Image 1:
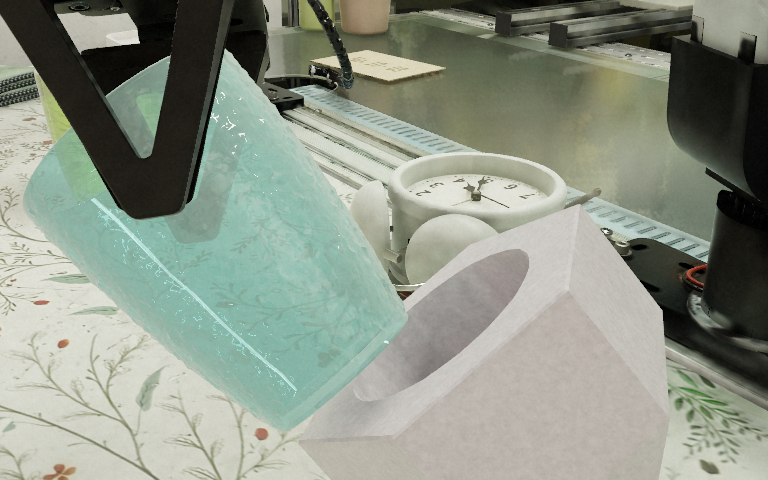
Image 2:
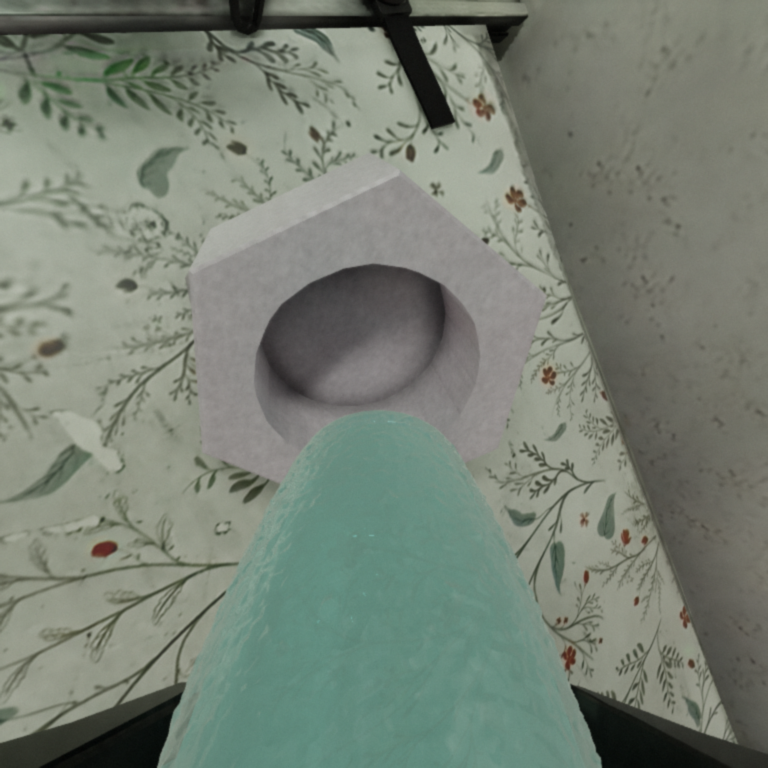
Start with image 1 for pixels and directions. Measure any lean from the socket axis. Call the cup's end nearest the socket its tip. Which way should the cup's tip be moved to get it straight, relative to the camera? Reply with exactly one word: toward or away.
away
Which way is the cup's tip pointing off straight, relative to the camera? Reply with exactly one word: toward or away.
toward
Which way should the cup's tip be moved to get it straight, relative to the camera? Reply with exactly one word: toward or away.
away
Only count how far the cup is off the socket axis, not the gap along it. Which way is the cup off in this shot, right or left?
It's off to the left.
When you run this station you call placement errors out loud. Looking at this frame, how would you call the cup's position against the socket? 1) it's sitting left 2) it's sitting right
1
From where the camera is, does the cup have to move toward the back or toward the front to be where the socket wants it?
back
